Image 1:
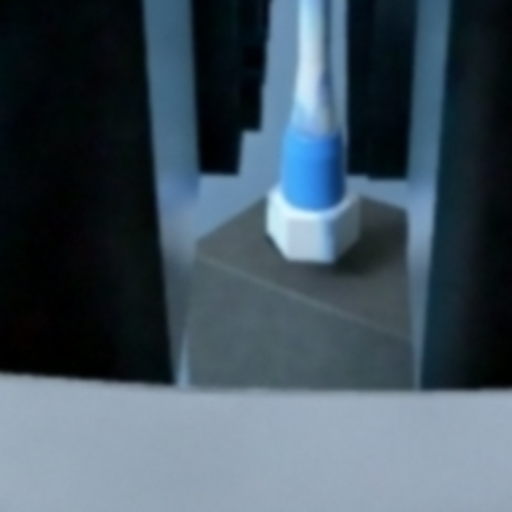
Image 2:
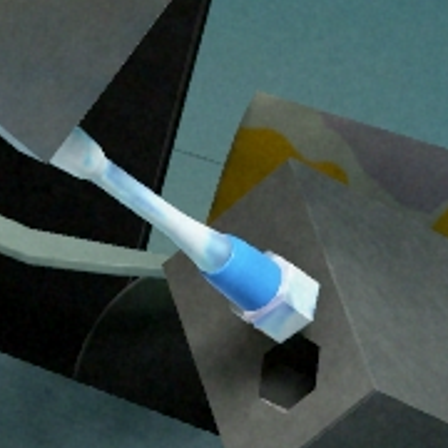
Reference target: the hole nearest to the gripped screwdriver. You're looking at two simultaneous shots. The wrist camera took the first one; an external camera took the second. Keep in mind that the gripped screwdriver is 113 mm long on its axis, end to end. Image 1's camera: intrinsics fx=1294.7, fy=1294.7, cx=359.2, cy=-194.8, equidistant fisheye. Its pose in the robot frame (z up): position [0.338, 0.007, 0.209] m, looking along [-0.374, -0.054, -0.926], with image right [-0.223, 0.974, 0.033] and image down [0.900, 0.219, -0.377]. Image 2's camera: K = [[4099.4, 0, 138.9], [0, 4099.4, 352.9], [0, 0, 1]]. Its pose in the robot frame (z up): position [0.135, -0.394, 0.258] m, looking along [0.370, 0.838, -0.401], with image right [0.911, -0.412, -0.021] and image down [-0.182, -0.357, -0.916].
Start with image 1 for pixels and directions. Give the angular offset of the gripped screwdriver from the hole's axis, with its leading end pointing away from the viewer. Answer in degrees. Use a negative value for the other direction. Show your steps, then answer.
If it were straight, the gripped screwdriver would be seen about 59° from end-on
It's seen about 51° from end-on
Its back end leans 59 - 51 = 8° toward the viewer, so its leading end points away from the viewer
Final answer: 8
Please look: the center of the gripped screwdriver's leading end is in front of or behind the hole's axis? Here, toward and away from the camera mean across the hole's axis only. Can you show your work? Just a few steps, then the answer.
Image 1: leading end at (313, 237), hole at (311, 239)
Image 2: leading end at (289, 307), hole at (289, 371)
Let g be the gap along the axis, d the offset away from image 1's camera, and s the offset to the right in image 1
s ≈ 0.2 mm
In image 1 it looks 0.1 mm out along the axis: 0.86 g + 0.52 d = 0.1
In image 2 it looks -6.9 mm across the axis (down is positive): 1.0 d - 0.02 s = -6.9
Solving: g = 4.3 mm, d = -6.9 mm
Final answer: in front
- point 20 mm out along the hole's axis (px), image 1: (313, 78)
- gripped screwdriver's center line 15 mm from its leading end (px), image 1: (314, 121)
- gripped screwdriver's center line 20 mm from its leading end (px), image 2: (186, 233)
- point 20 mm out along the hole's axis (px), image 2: (176, 319)
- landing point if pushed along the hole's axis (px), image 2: (312, 318)
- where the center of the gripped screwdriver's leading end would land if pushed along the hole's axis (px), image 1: (312, 271)
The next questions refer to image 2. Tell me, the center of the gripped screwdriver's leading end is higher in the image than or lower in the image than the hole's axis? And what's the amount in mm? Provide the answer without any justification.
6.9 mm higher
